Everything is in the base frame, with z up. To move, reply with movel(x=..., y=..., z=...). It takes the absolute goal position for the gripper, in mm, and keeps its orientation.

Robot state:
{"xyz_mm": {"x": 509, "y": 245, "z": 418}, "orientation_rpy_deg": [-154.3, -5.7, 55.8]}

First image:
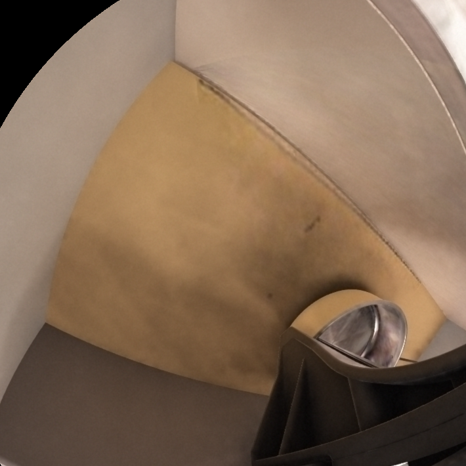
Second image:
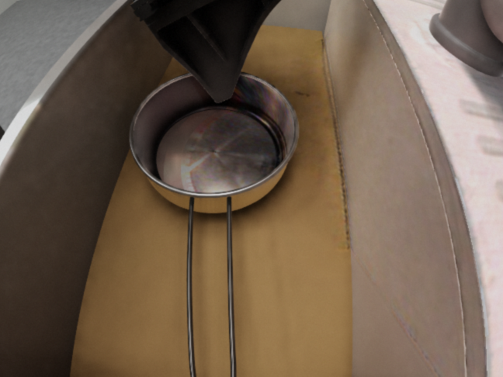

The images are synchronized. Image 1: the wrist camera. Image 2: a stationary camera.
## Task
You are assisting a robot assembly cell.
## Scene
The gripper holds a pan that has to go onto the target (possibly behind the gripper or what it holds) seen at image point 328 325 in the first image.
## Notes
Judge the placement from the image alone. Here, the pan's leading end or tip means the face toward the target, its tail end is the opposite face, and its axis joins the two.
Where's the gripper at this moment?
{"x": 509, "y": 245, "z": 418}
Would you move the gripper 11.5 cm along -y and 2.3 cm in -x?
movel(x=486, y=130, z=418)
